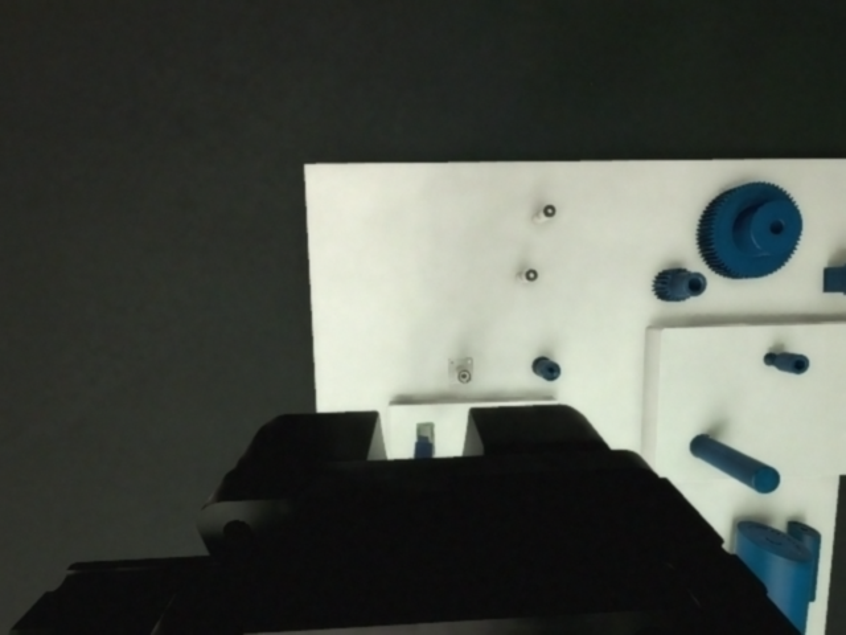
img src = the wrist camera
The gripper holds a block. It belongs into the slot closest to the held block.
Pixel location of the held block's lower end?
(421, 451)
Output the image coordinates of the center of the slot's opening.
(425, 439)
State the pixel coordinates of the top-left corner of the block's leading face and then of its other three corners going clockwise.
(417, 435), (428, 436), (424, 467), (413, 466)
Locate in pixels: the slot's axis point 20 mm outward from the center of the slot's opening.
(427, 456)
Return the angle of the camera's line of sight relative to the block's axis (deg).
29
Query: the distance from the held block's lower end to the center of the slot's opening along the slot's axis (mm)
29.8
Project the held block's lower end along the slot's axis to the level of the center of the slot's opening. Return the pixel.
(420, 427)
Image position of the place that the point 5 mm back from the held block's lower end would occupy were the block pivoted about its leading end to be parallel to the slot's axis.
(421, 456)
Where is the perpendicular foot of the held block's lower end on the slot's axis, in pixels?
(427, 465)
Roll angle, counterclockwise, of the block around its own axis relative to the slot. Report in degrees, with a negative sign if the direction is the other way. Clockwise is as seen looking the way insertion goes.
-8
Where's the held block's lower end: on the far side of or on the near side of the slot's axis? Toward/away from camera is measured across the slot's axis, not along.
near side
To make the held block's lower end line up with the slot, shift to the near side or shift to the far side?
far side
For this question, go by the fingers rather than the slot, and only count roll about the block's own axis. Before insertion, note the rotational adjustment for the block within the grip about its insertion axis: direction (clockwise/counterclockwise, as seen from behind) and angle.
Counterclockwise, 9°
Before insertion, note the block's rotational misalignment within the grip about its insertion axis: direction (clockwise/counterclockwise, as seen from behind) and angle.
Clockwise, 9°
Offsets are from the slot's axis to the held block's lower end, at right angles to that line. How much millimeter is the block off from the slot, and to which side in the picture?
3.2 mm to the left
